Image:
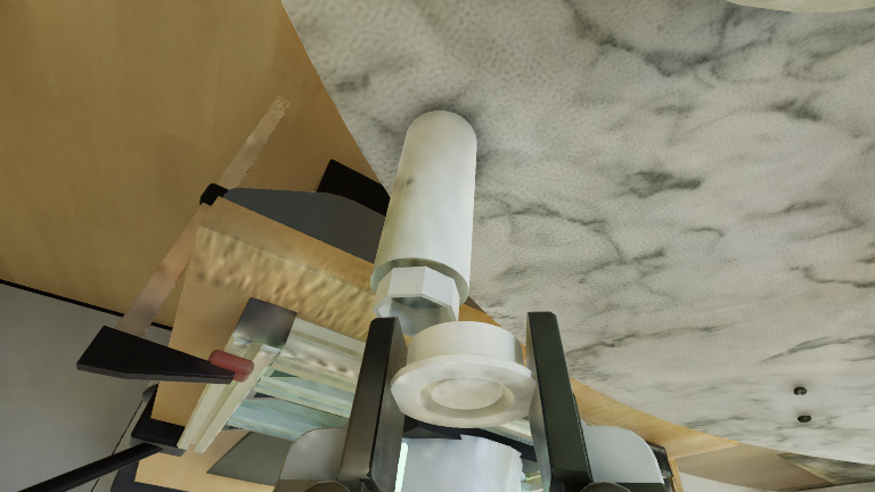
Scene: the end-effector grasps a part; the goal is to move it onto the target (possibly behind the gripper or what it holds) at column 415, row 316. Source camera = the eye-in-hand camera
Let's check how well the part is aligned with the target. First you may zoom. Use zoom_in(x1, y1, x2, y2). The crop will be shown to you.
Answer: zoom_in(310, 132, 670, 492)
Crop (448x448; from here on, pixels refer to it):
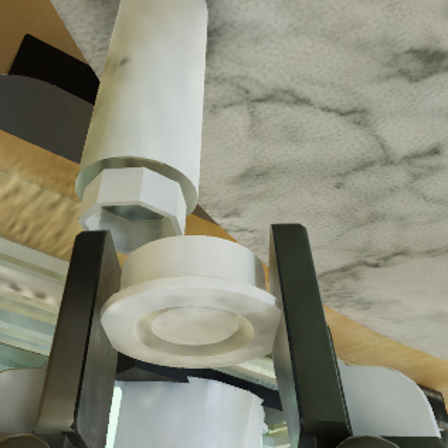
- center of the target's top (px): (131, 229)
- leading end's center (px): (192, 273)
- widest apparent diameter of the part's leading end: 142 px
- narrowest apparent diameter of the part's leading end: 72 px
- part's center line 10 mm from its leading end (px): (193, 321)
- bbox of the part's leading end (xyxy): [122, 234, 264, 306]
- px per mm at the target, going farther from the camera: 2.4
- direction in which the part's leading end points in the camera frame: [0.03, -0.72, 0.69]
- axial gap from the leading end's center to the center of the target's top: 9.3 mm
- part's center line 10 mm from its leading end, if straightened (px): (189, 322)
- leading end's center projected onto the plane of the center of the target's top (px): (194, 233)
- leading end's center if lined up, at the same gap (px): (125, 269)
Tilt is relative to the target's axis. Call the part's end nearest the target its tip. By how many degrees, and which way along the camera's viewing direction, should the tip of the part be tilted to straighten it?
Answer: 3° toward the camera
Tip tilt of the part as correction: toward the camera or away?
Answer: As correction, the tip should be tilted 3° toward the camera.
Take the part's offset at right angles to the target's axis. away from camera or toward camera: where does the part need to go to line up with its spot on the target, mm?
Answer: away from camera, 1.2 mm
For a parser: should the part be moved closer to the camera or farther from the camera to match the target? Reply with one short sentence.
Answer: It should be moved farther from the camera.
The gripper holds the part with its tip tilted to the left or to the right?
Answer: The tip is tilted to the left.
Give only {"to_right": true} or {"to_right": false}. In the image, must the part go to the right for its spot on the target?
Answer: {"to_right": false}
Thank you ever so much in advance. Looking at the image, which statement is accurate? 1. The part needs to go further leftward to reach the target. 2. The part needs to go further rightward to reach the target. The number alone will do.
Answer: 1
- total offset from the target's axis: 13.6 mm
